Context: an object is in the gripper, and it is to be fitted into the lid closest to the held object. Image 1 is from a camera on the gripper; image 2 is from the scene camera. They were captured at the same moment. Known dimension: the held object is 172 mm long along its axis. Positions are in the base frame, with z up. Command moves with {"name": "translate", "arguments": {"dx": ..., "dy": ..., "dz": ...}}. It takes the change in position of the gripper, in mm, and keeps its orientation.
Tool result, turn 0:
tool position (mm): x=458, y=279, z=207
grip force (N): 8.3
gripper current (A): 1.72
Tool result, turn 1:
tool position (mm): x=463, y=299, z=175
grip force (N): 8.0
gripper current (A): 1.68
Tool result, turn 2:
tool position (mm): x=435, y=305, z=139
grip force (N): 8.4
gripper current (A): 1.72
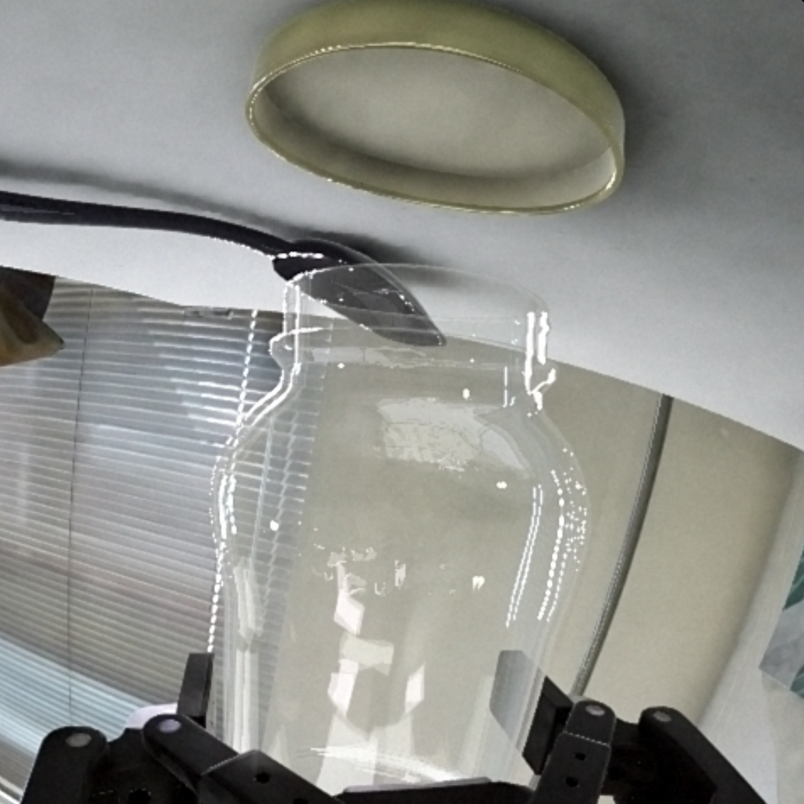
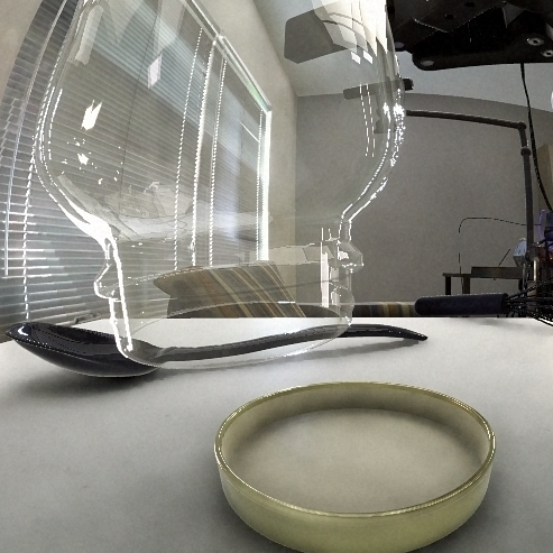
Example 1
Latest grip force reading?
8.4 N
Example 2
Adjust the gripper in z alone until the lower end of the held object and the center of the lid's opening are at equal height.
{"name": "translate", "arguments": {"dx": 0, "dy": 0, "dz": -23}}
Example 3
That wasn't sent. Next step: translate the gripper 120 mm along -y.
{"name": "translate", "arguments": {"dx": 0, "dy": -120, "dz": 0}}
